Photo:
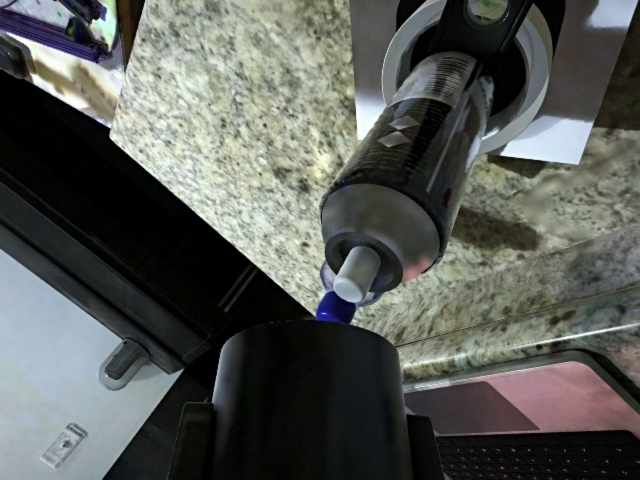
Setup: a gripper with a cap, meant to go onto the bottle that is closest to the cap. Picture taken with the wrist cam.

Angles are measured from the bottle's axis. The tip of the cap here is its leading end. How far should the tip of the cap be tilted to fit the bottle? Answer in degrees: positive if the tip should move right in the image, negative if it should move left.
+24.4°
